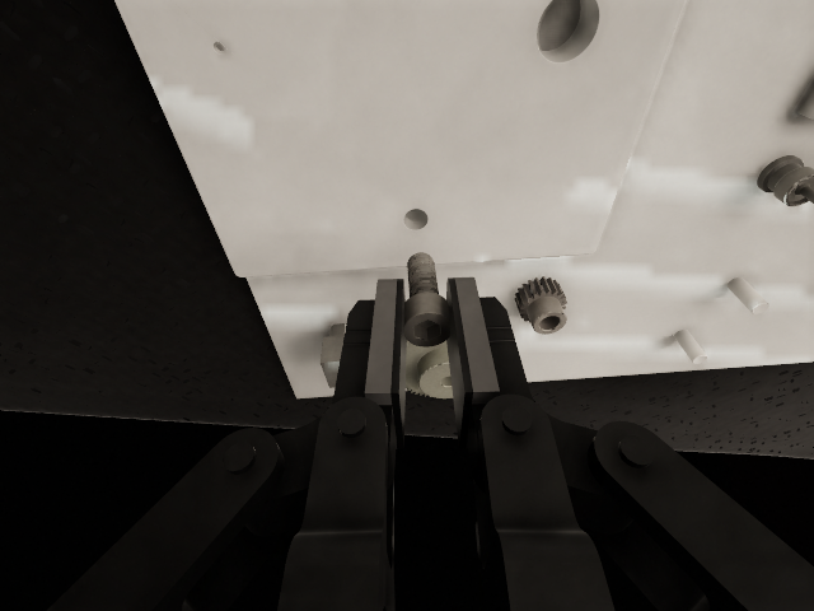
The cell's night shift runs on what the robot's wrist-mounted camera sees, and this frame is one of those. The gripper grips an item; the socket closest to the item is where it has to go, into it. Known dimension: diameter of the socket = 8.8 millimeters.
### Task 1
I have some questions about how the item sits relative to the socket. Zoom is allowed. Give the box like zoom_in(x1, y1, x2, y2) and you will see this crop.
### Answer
zoom_in(300, 150, 540, 390)
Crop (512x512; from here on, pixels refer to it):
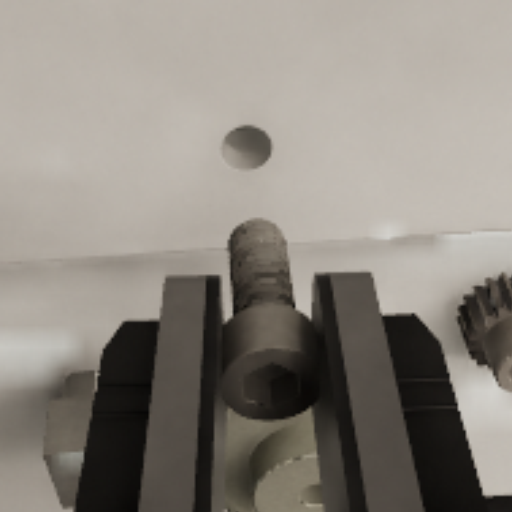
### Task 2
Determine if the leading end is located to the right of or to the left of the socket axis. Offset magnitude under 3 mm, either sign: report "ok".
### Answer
ok
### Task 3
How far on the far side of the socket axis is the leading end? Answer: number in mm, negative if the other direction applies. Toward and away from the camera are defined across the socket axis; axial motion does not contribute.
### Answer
-6.6
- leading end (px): (256, 242)
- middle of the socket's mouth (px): (246, 149)
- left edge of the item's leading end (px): (228, 246)
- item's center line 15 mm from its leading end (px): (264, 312)
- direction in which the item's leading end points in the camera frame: [-0.04, -0.69, 0.73]
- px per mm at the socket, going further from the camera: 4.9
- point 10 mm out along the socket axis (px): (250, 181)
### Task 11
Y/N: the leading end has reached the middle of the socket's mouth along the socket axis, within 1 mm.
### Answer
no
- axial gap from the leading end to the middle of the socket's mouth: 34.5 mm
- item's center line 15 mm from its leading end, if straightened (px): (266, 314)
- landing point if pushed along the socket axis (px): (240, 116)
